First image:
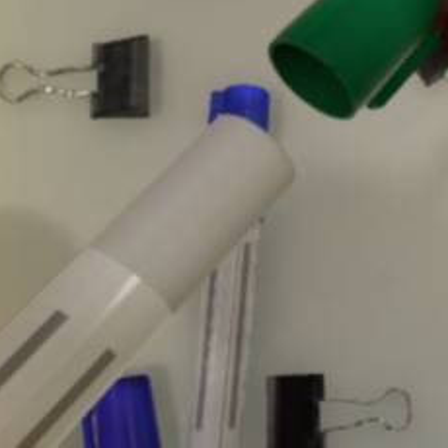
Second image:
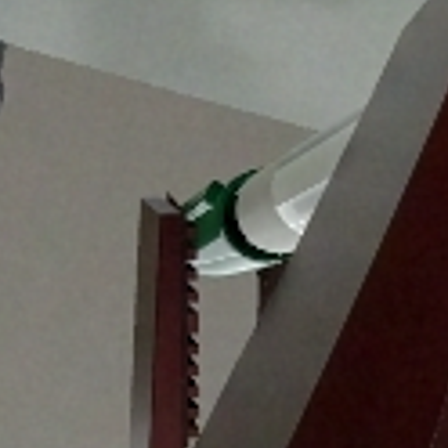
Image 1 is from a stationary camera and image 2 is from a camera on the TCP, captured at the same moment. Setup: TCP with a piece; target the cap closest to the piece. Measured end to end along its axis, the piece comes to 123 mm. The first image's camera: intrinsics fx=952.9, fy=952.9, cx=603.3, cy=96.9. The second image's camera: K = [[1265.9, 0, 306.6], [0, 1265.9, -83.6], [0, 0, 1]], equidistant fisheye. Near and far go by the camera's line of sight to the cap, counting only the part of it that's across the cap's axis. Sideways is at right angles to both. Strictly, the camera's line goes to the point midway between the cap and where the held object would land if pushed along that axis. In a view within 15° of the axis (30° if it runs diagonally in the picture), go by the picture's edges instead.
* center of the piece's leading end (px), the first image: [259, 146]
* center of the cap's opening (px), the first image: [312, 80]
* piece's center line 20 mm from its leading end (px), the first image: [151, 258]
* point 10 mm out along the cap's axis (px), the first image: [265, 128]
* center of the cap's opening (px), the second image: [266, 215]
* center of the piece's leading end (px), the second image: [277, 211]
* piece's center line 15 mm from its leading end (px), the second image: [302, 198]
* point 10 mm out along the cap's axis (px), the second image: [281, 206]
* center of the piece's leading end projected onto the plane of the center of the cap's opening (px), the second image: [257, 222]
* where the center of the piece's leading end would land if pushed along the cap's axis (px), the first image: [321, 82]
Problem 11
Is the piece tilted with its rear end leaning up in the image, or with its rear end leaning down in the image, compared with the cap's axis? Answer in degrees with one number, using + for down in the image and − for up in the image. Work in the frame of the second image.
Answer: 1
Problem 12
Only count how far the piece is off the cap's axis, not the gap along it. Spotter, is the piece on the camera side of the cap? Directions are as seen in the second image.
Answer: Yes
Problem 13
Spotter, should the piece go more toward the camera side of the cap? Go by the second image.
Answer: No
